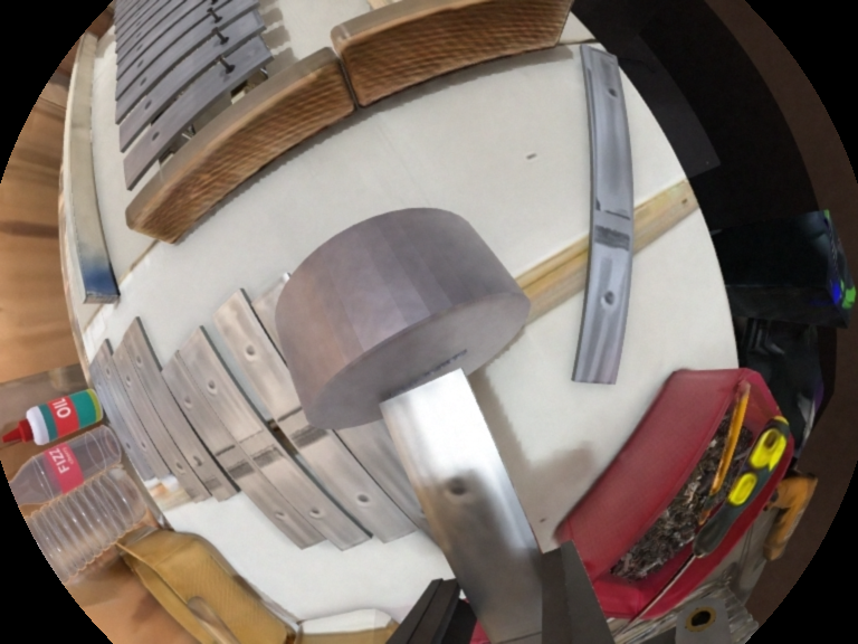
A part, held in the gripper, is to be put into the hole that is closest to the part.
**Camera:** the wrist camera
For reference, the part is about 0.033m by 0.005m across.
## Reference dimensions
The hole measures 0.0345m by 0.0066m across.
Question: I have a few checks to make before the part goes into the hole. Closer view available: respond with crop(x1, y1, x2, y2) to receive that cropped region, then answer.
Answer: crop(330, 294, 680, 644)
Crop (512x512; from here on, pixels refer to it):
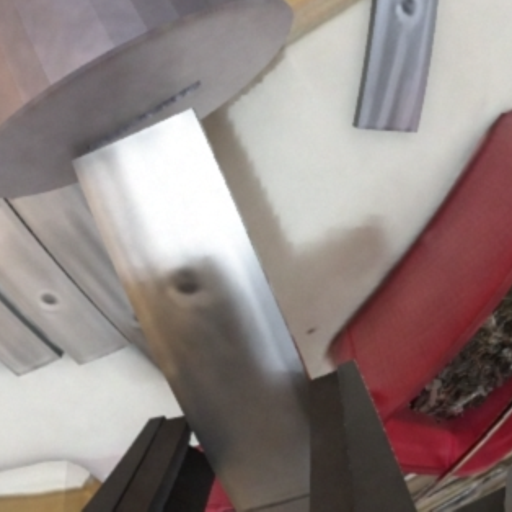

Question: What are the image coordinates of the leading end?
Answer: (132, 136)

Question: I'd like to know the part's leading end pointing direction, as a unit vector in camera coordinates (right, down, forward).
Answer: [-0.38, -0.88, 0.29]

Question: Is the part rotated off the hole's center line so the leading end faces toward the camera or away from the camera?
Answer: Toward

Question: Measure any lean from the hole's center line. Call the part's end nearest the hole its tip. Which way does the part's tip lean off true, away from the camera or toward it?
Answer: Toward

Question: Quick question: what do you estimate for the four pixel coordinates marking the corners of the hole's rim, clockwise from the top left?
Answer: (79, 151), (199, 79), (202, 85), (89, 153)

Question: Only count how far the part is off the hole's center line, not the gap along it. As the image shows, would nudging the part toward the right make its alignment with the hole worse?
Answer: No

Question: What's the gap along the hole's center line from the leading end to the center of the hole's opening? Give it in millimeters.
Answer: 3.1 mm

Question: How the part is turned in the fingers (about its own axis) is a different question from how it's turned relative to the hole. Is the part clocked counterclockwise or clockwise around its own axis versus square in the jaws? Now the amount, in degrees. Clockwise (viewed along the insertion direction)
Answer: Clockwise, 5°

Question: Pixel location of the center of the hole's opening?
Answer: (141, 118)

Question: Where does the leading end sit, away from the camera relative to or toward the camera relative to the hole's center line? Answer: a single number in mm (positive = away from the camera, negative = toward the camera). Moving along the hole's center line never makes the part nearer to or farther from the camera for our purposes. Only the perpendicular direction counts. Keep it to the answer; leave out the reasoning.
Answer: -1.8

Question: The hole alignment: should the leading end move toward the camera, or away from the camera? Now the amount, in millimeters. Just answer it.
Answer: Away, 1.8 mm

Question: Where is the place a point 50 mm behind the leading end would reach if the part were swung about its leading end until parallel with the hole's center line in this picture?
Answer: (234, 316)

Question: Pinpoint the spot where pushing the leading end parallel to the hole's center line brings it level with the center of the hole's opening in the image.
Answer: (126, 125)

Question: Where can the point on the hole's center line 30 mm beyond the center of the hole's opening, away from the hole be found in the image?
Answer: (201, 224)

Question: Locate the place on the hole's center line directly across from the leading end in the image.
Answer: (147, 129)

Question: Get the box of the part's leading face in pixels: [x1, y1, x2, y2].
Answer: [70, 107, 195, 161]

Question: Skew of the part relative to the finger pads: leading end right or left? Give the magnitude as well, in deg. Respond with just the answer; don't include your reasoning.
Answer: Right, 1°

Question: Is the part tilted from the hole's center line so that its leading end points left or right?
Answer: Right
